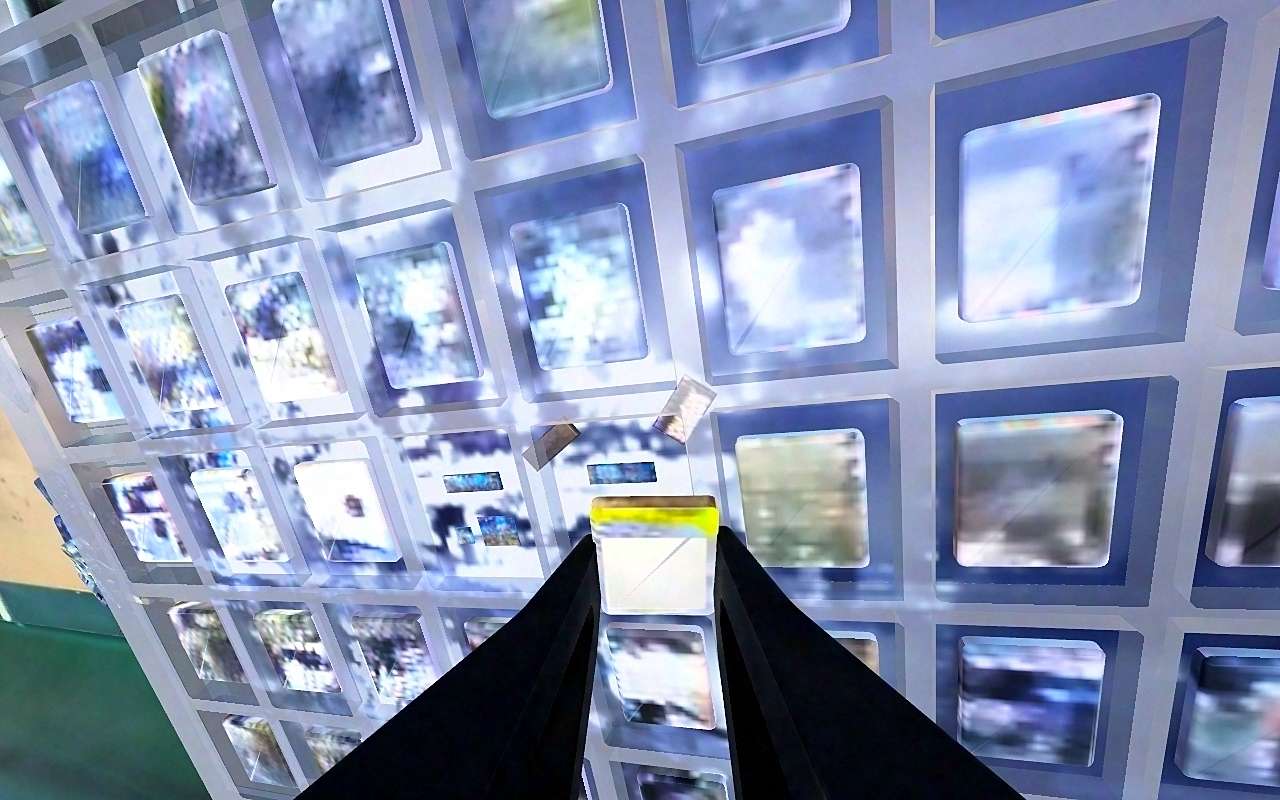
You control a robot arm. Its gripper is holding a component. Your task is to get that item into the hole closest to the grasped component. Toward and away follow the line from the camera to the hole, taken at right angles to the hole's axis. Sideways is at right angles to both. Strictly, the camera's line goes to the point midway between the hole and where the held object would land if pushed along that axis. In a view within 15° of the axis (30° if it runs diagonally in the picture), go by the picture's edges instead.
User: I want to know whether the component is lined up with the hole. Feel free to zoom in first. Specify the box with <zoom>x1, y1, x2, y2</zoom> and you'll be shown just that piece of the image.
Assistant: <zoom>330, 290, 840, 800</zoom>
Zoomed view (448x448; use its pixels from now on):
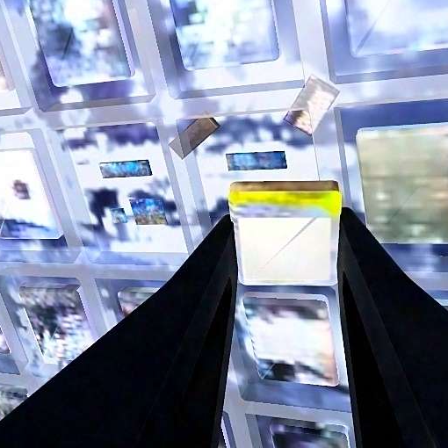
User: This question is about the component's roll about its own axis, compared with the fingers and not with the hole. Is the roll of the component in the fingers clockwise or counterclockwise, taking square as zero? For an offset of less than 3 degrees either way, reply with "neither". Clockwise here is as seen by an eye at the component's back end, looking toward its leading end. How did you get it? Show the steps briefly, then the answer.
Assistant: Across its leading end, its midline runs from (235, 228) to (338, 227)
Square in the fingers, that would run from (235, 227) to (338, 228)
So it's rolled about 1° counterclockwise
Final answer: neither
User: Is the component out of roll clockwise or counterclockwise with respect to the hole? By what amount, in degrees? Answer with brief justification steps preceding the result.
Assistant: Across its leading end, its midline runs from (235, 228) to (338, 227)
Matched to the hole, that would run from (237, 233) to (338, 222)
So it's rolled about 8° clockwise
Final answer: 8 degrees clockwise
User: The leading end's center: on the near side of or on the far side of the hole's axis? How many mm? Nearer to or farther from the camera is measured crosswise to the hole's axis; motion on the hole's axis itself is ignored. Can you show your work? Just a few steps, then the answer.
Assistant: Leading end at (286, 227), hole at (254, 195)
Gap along the axis ≈ 5.8 mm
Pushed straight in, it lands at (291, 215)
Its miss has a component of 2.2 px to the far side
Scale that way ≈ 3.13 px/mm
Offset = 2.2 / 3.13 = 0.7 mm
Final answer: 0.7 mm to the far side
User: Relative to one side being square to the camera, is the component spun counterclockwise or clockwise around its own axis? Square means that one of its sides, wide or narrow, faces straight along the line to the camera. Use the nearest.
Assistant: counterclockwise
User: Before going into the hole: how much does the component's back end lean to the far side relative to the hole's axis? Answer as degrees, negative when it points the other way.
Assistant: 7
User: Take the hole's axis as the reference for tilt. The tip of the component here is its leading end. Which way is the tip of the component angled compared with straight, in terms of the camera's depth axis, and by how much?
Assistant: Toward the camera, 7°
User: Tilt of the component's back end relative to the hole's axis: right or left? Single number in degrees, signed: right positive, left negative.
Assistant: 14
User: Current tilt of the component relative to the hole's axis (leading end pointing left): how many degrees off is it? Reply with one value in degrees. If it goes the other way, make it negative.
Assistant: 14
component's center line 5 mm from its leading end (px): (286, 243)
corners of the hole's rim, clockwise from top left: (174, 119), (308, 109), (332, 269), (209, 266)
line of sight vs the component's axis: 46 degrees
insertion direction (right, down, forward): [0.24, -0.30, 0.92]
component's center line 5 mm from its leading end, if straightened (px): (282, 239)
